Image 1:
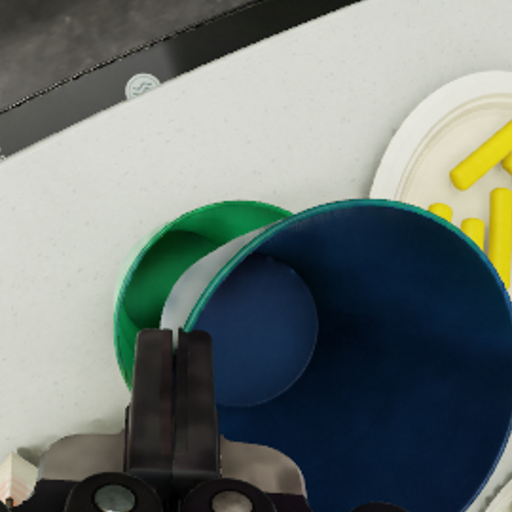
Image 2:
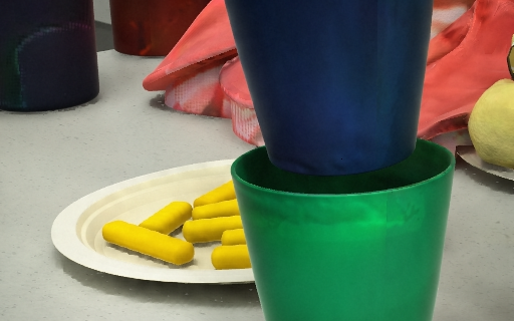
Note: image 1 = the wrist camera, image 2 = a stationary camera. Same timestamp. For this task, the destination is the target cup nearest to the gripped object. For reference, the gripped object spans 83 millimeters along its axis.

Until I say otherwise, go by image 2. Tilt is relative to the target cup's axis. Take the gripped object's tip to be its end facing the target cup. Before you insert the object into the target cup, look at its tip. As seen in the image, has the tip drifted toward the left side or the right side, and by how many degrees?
The right side, 1.9 degrees
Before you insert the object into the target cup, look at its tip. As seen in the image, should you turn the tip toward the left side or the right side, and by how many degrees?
The left side, 1.9 degrees
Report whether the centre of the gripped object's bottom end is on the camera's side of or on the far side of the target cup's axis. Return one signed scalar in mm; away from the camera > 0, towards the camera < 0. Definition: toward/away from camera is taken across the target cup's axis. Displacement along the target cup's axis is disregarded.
-0.3
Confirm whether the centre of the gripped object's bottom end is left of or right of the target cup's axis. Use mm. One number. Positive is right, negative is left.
0.0
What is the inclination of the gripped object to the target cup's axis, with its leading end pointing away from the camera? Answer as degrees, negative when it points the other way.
2.9
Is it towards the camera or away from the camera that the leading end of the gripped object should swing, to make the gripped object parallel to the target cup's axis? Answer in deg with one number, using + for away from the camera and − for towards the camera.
-2.9
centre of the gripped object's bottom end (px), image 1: (242,329)
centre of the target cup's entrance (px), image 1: (239,327)
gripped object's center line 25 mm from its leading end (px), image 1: (269,345)
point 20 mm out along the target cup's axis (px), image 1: (262,342)
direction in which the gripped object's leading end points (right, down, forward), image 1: [-0.28, -0.08, 0.96]
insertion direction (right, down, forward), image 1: [-0.32, -0.12, 0.94]
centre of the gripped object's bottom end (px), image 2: (342,152)
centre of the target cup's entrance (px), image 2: (342,161)
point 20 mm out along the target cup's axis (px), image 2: (339,106)
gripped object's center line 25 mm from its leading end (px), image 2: (336,83)
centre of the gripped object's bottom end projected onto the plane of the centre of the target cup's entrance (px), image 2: (342,162)
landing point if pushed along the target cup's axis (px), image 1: (238,327)
